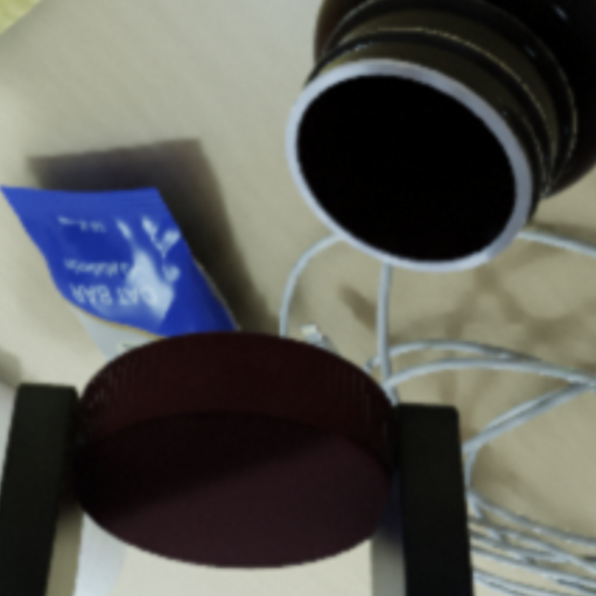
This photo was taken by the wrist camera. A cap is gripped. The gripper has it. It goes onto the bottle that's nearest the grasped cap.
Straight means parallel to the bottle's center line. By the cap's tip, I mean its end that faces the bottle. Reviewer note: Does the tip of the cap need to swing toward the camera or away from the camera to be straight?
The tip needs to swing 8° toward the camera.

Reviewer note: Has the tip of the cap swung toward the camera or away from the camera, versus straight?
The tip has swung 8° away from the camera.

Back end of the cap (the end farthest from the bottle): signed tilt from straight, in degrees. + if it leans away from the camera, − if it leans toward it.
-8°

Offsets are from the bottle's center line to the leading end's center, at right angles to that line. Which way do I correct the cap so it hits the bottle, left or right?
right

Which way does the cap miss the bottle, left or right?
left

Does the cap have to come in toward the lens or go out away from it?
in

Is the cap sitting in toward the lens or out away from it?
out

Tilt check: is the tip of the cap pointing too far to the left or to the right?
left

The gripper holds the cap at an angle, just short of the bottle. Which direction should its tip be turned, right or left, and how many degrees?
Right, 24 degrees

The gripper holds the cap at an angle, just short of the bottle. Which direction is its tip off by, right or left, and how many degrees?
Left, 24 degrees
